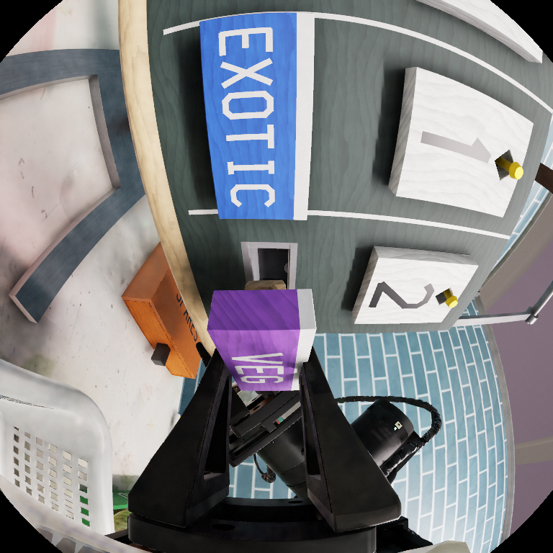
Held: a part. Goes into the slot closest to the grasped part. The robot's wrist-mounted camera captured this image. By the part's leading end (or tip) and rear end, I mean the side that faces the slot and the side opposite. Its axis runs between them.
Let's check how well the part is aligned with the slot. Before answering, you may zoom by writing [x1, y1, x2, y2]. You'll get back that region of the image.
[160, 210, 360, 410]
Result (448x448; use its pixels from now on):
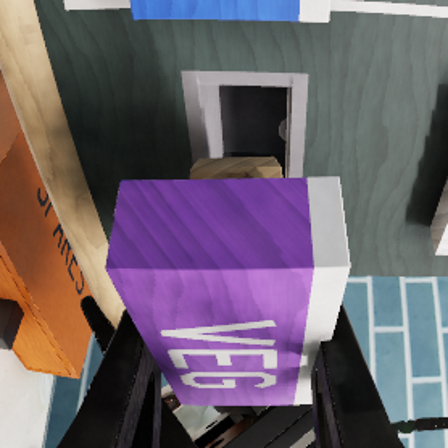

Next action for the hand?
Swing the part's rear end 4.8 degrees left and 4.8 degrees closer to the camera, pivoting on its leading end. Move the part 2 mm closer to the camera. Then push it straight in.

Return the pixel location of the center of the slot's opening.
(247, 154)

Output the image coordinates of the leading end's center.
(240, 209)

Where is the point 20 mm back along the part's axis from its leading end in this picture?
(239, 287)

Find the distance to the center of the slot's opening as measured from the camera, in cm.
13.3 cm

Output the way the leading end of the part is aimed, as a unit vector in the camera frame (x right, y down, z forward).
[-0.01, -0.75, 0.66]

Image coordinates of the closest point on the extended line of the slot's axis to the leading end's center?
(241, 204)

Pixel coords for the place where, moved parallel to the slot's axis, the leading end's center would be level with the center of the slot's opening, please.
(246, 159)
